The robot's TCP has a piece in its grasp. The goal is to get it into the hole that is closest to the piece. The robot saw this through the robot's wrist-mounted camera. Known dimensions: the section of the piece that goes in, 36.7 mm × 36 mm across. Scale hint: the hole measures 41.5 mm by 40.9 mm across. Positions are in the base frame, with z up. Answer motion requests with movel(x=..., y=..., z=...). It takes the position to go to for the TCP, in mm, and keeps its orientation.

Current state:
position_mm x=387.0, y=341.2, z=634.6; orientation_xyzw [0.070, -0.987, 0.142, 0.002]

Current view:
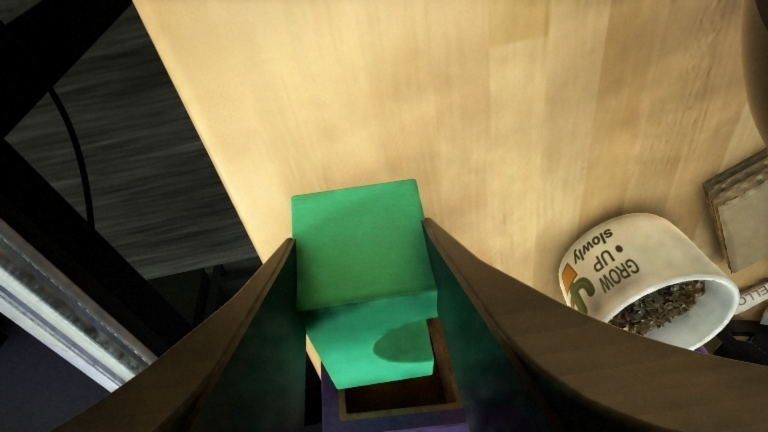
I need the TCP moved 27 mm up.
movel(x=387.0, y=341.2, z=661.6)
